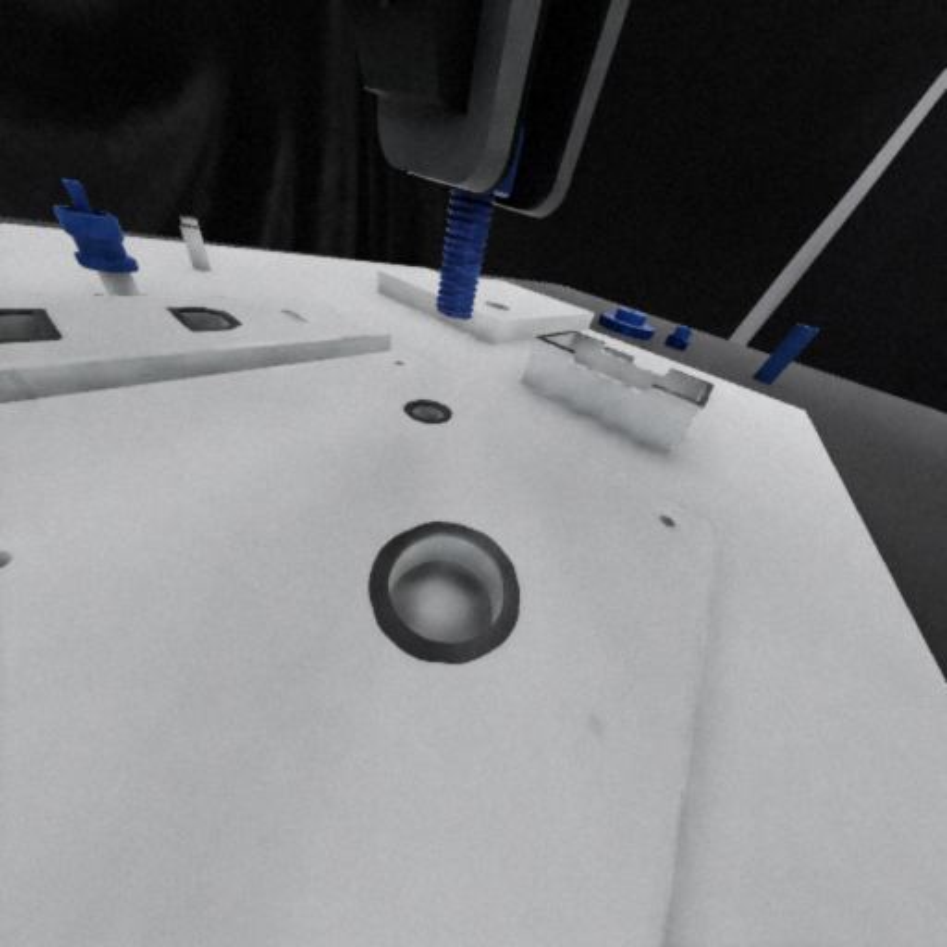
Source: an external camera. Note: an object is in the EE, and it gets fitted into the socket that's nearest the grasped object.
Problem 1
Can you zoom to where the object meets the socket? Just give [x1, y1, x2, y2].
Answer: [170, 130, 520, 480]
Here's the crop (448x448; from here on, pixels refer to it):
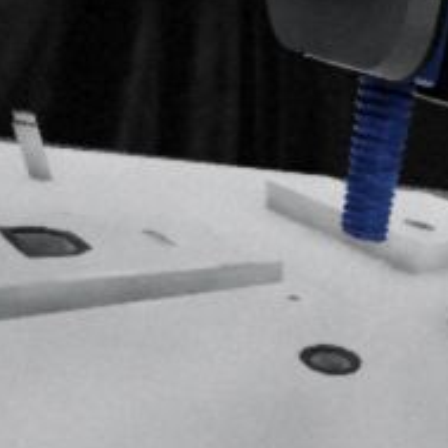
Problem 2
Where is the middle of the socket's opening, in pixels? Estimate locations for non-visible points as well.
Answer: (331, 359)
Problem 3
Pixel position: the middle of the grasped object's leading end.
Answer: (363, 233)
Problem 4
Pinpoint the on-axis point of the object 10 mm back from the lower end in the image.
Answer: (375, 163)
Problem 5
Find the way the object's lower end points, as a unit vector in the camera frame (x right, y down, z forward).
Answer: [-0.22, 0.74, 0.64]
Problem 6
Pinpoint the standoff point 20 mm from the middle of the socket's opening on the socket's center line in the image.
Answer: (343, 259)
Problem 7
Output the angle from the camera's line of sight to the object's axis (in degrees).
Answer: 77
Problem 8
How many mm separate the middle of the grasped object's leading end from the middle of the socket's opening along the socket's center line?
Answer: 24.8 mm
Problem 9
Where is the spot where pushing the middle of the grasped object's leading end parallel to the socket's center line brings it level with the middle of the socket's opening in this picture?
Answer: (344, 361)
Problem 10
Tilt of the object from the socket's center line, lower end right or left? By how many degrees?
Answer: 1° left
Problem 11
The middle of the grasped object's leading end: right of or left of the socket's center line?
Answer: right
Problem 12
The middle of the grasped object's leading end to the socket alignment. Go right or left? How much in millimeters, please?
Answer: 2.7 mm left
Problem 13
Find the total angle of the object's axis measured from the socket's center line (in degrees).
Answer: 1
